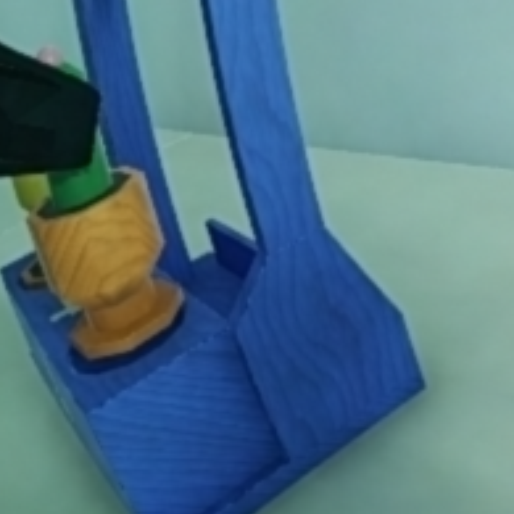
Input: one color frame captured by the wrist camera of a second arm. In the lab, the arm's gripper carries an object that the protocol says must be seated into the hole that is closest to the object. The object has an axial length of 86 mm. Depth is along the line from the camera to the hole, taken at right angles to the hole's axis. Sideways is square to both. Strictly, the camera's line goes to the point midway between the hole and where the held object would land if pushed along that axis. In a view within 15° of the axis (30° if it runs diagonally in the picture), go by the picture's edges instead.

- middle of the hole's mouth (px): [125, 332]
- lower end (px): [128, 322]
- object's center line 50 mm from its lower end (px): [75, 168]
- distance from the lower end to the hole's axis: 2.9 mm
